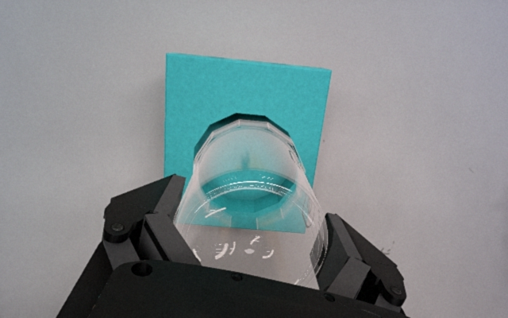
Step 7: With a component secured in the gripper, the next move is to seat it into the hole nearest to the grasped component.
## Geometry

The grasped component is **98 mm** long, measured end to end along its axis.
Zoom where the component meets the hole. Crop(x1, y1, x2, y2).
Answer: crop(90, 50, 350, 310)
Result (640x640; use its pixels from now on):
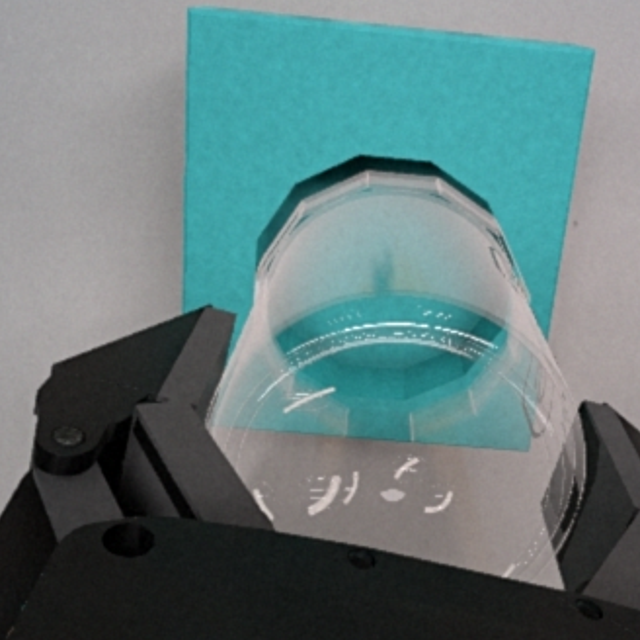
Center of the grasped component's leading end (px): (390, 299)
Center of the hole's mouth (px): (383, 283)
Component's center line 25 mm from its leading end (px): (390, 332)
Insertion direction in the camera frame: [-0.01, -0.31, 0.95]
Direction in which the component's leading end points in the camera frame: [-0.02, -0.31, 0.95]
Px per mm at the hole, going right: 3.4
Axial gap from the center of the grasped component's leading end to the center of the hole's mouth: 4 mm
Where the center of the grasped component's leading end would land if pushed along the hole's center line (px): (390, 294)
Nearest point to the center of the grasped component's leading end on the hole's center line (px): (383, 288)
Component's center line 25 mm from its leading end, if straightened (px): (390, 332)
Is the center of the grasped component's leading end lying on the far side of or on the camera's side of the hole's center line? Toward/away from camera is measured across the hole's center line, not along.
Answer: Far side
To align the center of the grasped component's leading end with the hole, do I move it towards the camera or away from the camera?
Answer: Towards
